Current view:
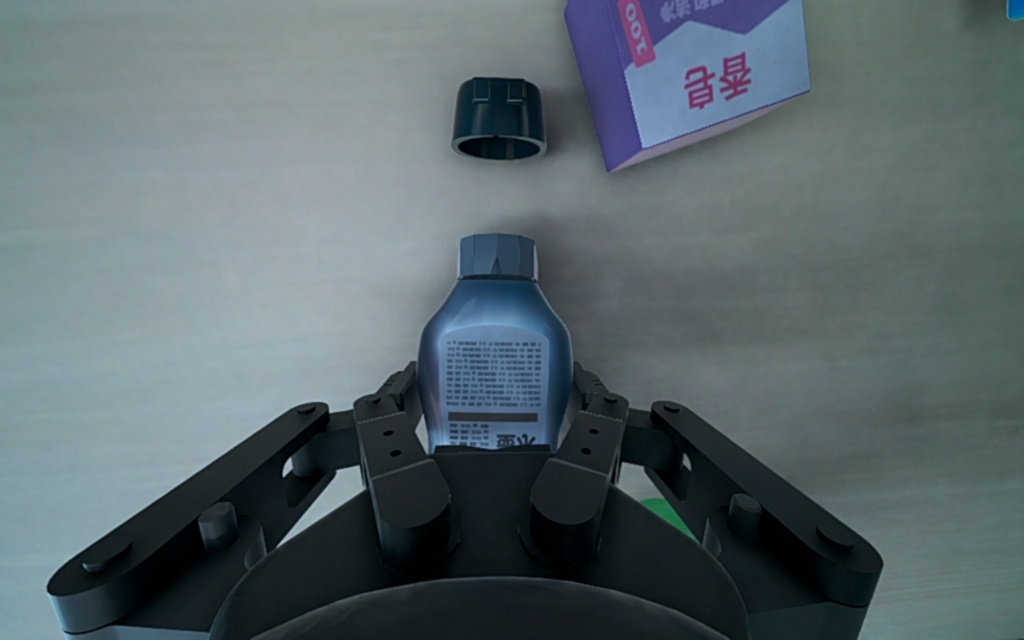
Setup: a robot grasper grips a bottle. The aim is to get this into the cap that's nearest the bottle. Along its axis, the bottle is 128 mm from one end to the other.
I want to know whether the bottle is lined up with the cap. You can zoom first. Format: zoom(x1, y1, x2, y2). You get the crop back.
zoom(270, 40, 760, 530)
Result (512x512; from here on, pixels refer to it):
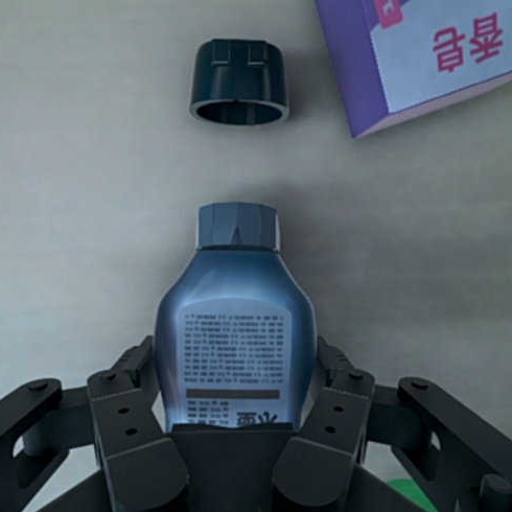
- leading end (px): (238, 213)
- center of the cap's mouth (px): (239, 114)
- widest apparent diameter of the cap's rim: 87 px
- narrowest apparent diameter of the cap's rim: 24 px
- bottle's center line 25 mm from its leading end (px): (237, 272)
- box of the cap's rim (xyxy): [196, 100, 282, 125]
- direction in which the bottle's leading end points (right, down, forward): [0.02, -1.00, 0.02]
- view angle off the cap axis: 76 degrees
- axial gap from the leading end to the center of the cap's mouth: 39 mm
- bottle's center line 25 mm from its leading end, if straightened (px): (237, 271)
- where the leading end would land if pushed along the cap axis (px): (239, 112)
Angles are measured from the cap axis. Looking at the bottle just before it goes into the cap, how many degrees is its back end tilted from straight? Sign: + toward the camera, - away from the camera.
+15°
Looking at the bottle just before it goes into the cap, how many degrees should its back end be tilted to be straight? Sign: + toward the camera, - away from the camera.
-15°
